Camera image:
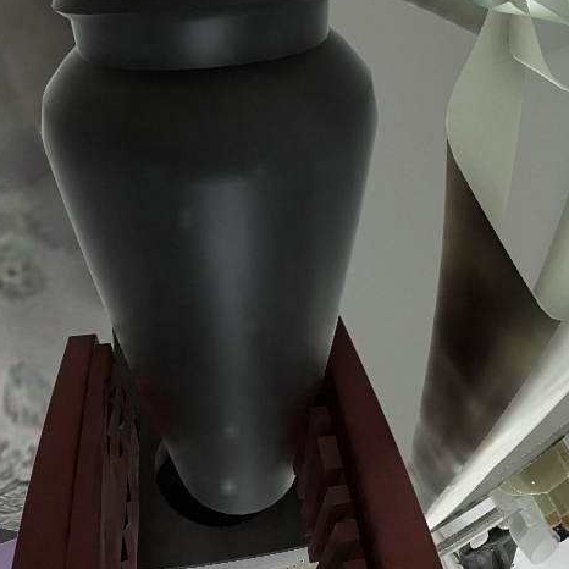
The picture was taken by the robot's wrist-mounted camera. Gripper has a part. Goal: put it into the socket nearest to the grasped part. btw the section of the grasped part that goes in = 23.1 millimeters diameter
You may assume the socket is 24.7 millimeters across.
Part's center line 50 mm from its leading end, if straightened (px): (318, 259)
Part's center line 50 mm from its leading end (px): (225, 281)
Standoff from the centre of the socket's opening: 4.5 mm
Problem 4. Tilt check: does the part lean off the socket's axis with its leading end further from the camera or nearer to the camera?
Further
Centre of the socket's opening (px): (217, 467)
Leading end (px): (238, 458)
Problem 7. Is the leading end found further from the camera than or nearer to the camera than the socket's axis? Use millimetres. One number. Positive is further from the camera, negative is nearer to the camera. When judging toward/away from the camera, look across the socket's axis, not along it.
+1.4
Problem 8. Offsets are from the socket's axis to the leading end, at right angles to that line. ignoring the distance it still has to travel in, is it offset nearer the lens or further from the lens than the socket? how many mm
further from the lens, 1.4 mm
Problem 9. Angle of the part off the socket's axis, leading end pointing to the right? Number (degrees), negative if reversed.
+9
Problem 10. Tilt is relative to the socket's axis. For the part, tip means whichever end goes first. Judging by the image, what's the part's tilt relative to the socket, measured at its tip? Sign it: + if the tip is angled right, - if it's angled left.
9°
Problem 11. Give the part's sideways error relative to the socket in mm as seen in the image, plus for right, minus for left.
+3.3 mm
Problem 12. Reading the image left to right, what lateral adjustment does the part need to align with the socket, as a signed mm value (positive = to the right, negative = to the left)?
-3.3 mm
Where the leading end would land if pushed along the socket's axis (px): (234, 467)
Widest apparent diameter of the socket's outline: 124 px
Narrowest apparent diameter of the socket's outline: 111 px
